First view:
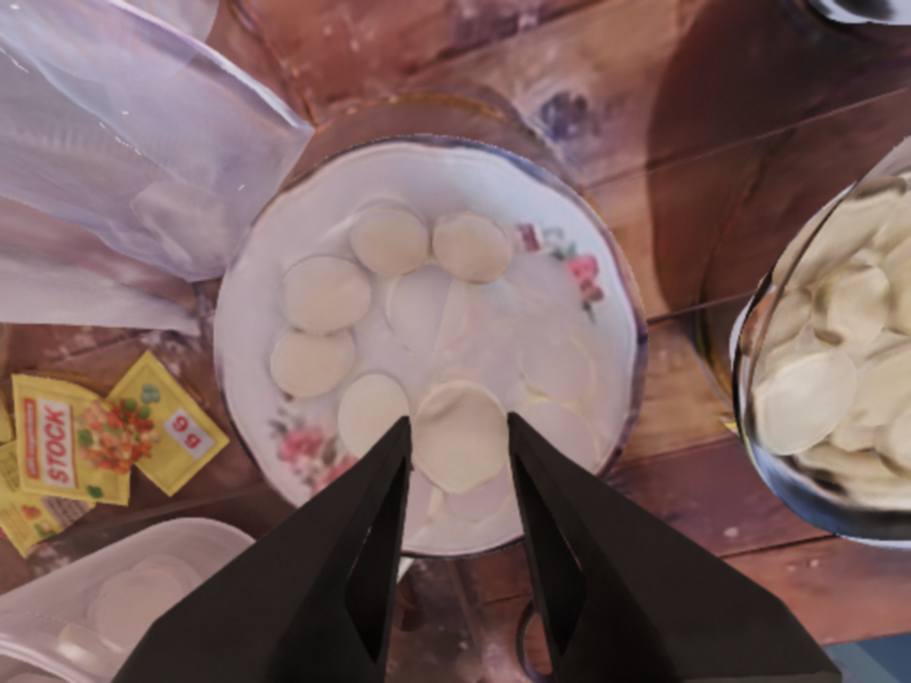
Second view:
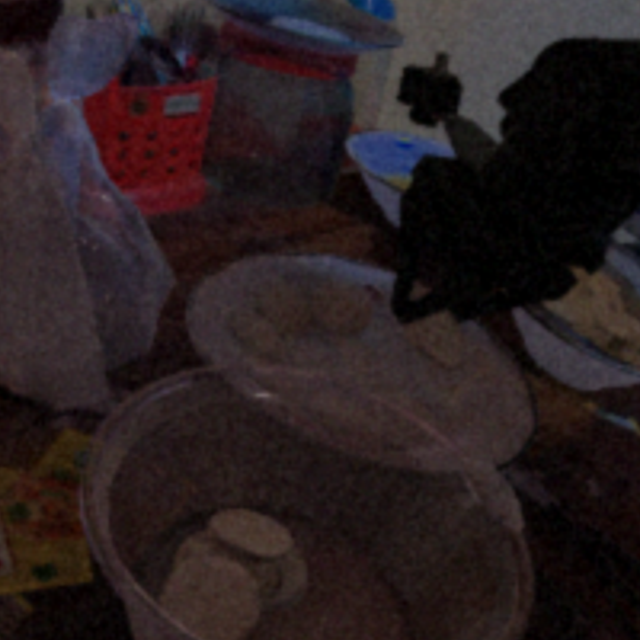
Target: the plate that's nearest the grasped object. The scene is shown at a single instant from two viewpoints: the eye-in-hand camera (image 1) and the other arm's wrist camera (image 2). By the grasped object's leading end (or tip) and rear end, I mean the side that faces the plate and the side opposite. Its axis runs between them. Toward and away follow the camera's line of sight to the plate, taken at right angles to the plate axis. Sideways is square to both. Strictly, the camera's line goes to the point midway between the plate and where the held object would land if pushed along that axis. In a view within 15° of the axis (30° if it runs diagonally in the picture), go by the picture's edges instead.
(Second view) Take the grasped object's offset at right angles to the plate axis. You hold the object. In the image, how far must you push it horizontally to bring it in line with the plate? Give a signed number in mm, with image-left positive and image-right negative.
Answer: +24.9 mm

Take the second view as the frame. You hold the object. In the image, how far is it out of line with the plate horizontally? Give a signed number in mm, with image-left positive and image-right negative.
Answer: -24.9 mm

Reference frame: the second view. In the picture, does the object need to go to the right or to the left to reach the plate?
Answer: It needs to go to the left.

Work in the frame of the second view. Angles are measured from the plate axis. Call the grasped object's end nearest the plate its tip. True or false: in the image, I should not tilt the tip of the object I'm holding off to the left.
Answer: True

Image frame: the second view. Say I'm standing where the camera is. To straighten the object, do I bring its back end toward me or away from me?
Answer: Away

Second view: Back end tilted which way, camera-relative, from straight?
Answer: Toward the camera.

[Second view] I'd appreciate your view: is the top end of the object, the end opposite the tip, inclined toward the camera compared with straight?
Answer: Yes
